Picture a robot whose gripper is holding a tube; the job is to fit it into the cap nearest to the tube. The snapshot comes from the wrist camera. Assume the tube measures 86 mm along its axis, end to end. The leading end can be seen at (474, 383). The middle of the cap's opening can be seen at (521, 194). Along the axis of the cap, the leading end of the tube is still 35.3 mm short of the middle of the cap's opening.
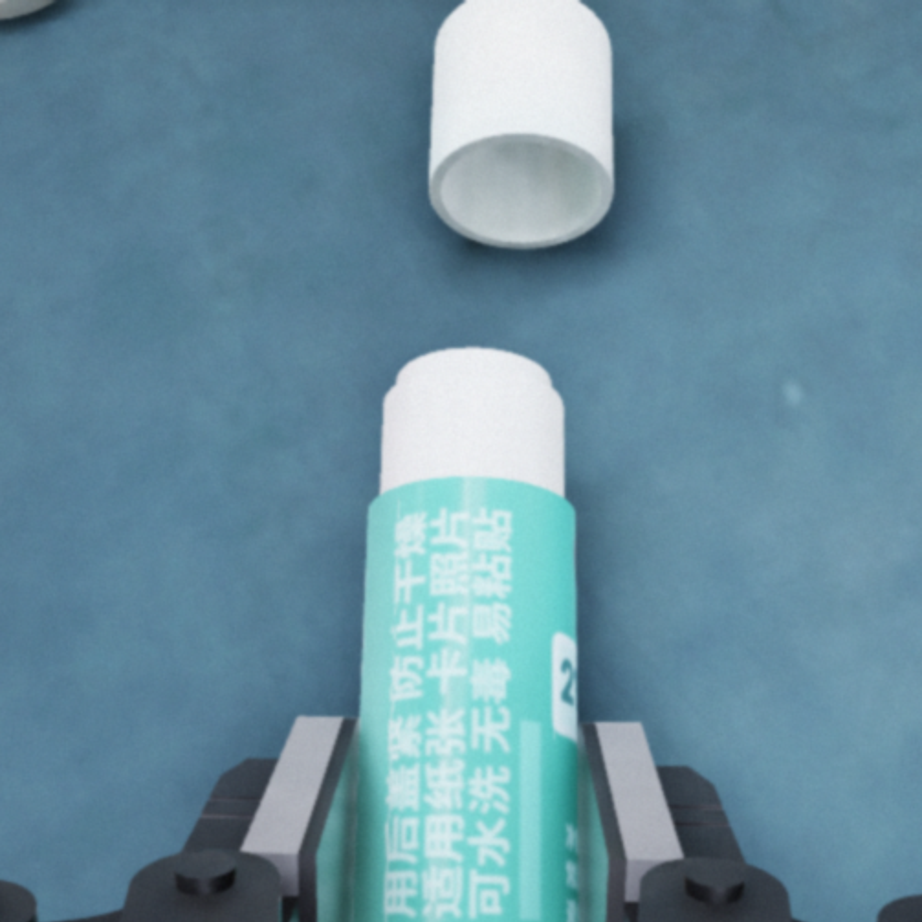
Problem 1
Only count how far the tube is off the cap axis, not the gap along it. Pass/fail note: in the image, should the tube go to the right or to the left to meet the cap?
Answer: To the right

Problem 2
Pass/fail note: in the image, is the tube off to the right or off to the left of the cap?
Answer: Off to the left

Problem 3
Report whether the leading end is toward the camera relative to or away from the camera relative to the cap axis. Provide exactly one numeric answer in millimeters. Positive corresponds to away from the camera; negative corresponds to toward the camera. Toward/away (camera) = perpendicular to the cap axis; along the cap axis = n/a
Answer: -10.1

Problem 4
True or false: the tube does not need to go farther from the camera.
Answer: False

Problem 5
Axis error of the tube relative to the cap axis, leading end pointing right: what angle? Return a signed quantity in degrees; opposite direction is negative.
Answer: -1

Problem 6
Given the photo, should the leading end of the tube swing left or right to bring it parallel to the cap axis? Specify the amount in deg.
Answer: right, 1°

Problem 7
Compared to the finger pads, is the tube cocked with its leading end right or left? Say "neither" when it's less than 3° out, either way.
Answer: neither

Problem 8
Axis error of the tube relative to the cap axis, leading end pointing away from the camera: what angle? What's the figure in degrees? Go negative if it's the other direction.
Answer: -4
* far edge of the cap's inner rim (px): (519, 242)
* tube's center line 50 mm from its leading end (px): (467, 799)
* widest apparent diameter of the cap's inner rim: 158 px
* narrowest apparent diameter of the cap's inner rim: 99 px
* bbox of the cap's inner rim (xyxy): [442, 142, 599, 242]
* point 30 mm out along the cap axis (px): (518, 388)
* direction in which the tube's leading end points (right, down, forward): [0.01, -0.95, 0.31]
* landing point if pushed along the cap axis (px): (480, 144)
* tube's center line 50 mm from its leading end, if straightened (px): (463, 793)
